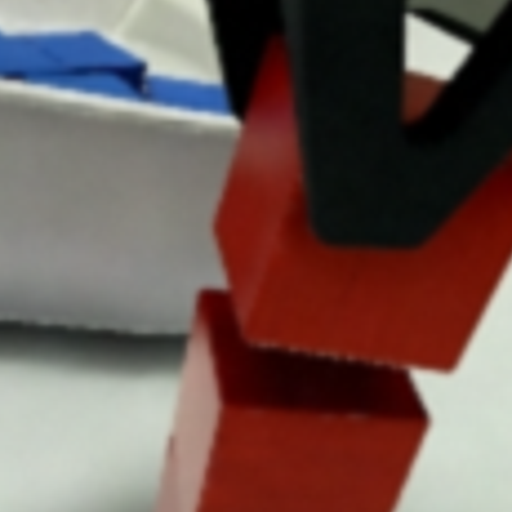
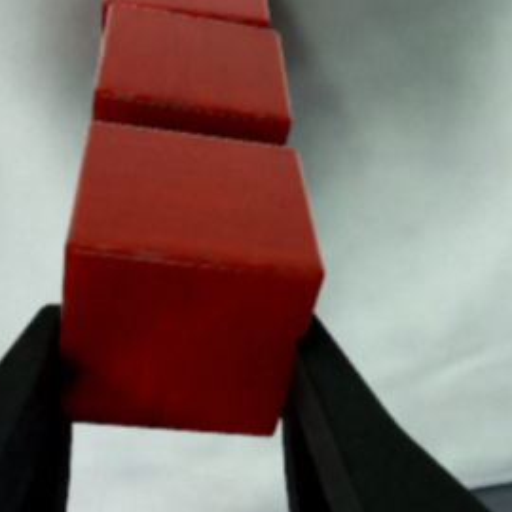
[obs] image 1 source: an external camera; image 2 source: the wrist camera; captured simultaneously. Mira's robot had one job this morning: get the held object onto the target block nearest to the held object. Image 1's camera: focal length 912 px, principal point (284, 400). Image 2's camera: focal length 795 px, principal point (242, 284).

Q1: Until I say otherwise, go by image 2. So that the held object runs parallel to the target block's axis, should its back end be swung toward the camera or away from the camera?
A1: Away
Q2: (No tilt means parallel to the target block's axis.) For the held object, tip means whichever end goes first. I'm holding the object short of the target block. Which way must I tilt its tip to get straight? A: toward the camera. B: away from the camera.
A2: A
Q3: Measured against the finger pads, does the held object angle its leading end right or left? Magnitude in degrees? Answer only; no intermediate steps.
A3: 0.1° right
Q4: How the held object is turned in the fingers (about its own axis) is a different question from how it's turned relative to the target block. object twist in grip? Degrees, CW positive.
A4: +8.3°
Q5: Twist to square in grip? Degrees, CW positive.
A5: -8.3°
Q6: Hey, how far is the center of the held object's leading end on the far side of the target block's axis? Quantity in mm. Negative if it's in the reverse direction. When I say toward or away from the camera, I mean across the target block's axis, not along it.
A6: 0
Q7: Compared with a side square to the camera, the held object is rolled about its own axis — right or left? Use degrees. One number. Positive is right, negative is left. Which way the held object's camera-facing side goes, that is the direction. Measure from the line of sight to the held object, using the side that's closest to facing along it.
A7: 7.8
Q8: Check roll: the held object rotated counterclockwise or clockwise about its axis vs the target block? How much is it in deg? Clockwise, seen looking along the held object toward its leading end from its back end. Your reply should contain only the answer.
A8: 1.0° counterclockwise
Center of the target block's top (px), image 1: (310, 348)
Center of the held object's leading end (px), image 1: (326, 299)
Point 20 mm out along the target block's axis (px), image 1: (345, 232)
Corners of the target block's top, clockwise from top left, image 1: (198, 283), (380, 303), (436, 420), (222, 405)
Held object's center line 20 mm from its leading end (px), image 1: (375, 176)
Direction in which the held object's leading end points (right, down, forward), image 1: [-0.31, 0.77, 0.56]
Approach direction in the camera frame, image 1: [-0.22, 0.78, 0.58]
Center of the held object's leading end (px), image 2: (181, 219)
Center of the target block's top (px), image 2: (181, 185)
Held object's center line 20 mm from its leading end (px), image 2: (181, 299)
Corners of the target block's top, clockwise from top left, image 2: (93, 88), (295, 120), (253, 265), (79, 243)
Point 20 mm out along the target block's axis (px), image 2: (179, 266)
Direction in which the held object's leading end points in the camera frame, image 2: [-0.06, -0.63, 0.77]
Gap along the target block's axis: 9 mm
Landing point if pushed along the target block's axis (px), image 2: (182, 185)
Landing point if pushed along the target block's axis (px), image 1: (311, 349)
